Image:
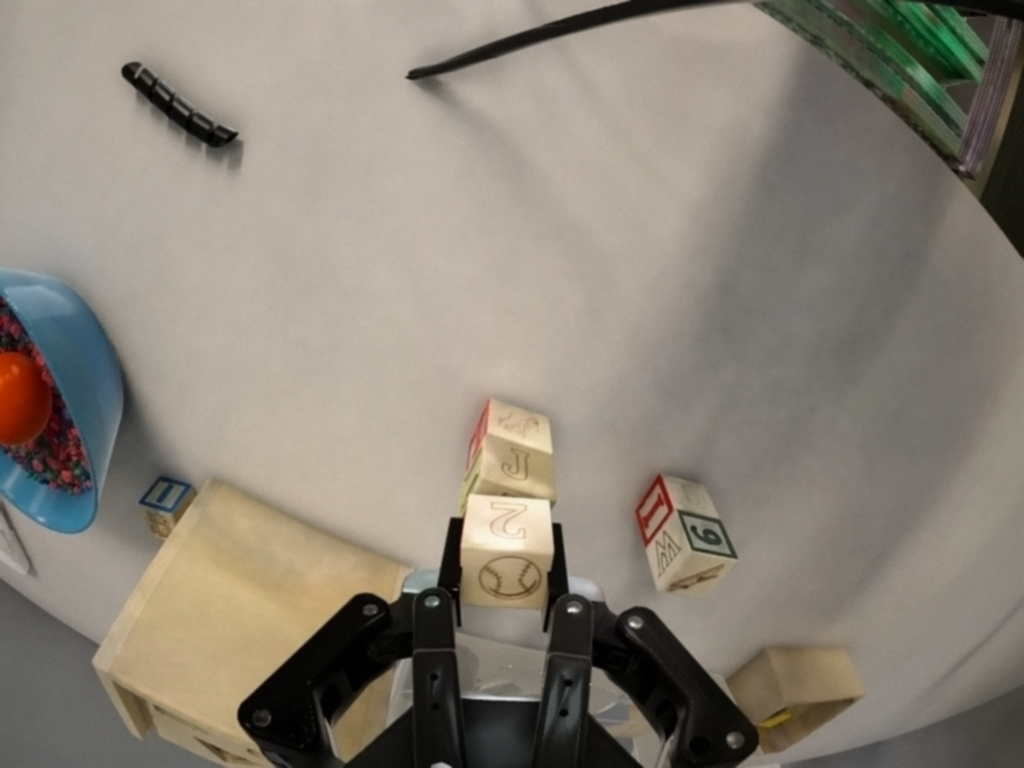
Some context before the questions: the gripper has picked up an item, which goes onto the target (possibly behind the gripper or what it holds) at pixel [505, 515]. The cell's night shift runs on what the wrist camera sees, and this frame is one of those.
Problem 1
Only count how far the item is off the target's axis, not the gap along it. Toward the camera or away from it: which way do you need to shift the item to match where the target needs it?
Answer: Toward
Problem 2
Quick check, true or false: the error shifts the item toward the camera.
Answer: False
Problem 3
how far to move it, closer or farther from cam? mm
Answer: closer, 2 mm
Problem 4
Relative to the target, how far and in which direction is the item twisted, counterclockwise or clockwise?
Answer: It's twisted 18.3° counterclockwise.
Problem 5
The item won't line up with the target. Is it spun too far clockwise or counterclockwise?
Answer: It's spun 18.3° too far counterclockwise.
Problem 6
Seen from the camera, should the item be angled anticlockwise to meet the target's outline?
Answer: No
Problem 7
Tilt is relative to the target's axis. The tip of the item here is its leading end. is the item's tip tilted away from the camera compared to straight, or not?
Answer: yes
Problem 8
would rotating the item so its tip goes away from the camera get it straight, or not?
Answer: no
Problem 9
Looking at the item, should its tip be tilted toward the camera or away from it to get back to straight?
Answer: toward
